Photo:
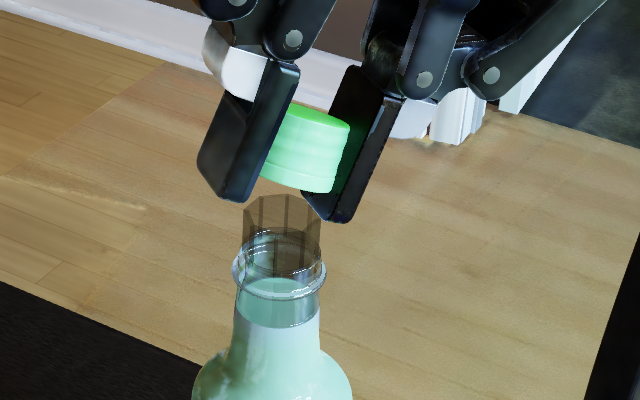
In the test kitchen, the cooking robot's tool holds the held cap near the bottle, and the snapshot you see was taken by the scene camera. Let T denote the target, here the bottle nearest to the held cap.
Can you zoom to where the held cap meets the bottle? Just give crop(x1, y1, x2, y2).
crop(200, 90, 400, 290)
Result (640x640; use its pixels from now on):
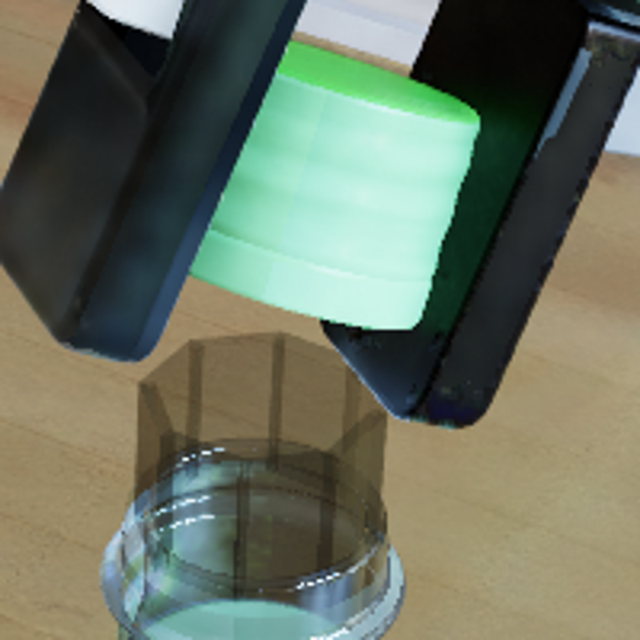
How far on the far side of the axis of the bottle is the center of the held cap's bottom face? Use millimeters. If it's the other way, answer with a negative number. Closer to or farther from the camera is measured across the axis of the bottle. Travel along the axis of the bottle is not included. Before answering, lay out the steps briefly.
Leading end at (265, 276), bottle at (263, 397)
Gap along the axis ≈ 11.9 mm
Pushed straight on, it lands at (259, 398)
Its miss has a component of 1.1 px toward the camera
Scale that way ≈ 6.78 px/mm
Offset = 1.1 / 6.78 = 0.2 mm
=> -0.2
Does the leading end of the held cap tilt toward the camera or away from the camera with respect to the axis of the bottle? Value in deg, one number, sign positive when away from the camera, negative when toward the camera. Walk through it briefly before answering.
If it were straight, the held cap would be seen about 58° from end-on
It's seen about 81° from end-on
Its top leans 81 - 58 = 23° away from the camera, so its leading end points toward the camera
=> -23
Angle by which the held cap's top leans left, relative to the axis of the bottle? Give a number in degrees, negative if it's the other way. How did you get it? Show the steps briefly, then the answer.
Leading end at (265, 276)
10 mm back along its center line: (303, 158)
If it were straight, that would be at (271, 169)
The difference has a component of 31.2 px right
At about 12.56 px/mm, that's 31.2 / 12.56 = 2.5 mm
Its top leans asin(2.5 / 10) = 14° that way, so its leading end points left
=> -14
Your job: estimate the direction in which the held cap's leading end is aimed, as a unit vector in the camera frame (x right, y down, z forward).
[-0.30, 0.94, 0.16]
